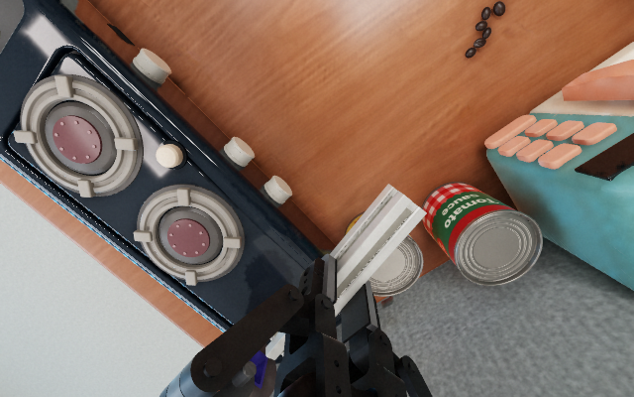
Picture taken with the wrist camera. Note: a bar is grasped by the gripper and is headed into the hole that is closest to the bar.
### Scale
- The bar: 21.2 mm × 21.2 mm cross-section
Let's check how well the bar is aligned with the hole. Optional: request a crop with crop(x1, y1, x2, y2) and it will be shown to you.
crop(200, 297, 300, 397)
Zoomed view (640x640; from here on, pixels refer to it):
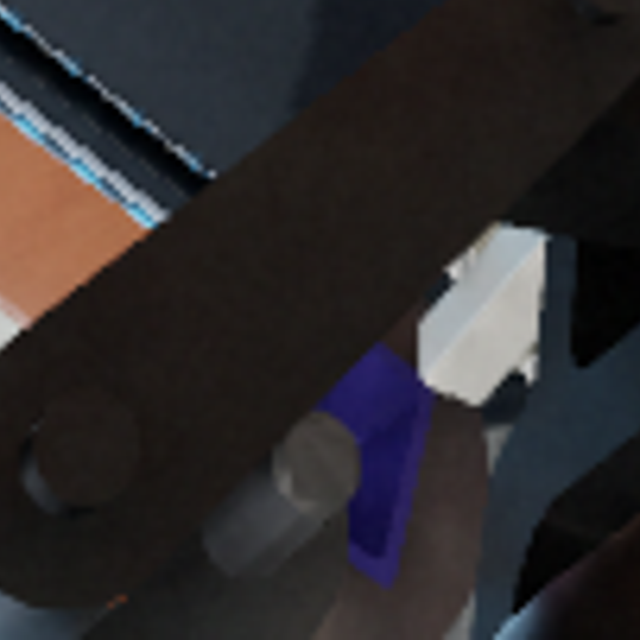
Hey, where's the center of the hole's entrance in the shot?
x=332, y=420
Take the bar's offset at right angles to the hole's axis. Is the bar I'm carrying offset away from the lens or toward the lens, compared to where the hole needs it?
It's offset toward the lens.
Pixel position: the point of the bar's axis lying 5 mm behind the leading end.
x=528, y=297
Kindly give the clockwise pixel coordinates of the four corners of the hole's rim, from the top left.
x=287, y=286, x=421, y=392, x=381, y=565, x=232, y=451
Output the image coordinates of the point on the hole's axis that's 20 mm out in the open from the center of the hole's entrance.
x=451, y=331
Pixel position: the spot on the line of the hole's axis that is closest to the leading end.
x=525, y=275
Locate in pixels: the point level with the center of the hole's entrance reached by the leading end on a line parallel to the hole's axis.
x=300, y=478
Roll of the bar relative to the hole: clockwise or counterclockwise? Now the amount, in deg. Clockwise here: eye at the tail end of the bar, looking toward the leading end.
counterclockwise, 10.7 degrees
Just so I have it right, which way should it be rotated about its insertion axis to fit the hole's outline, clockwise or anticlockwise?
Clockwise
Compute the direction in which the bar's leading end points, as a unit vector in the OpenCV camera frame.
[-0.61, 0.77, 0.17]
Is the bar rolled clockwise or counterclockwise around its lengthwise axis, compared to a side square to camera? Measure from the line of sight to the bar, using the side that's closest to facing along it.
counterclockwise
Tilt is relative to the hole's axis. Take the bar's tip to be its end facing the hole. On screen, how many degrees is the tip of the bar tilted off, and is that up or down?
10.8°, down
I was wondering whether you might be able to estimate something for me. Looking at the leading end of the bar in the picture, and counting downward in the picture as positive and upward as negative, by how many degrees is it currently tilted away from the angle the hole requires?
+10.8°
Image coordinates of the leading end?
x=501, y=329
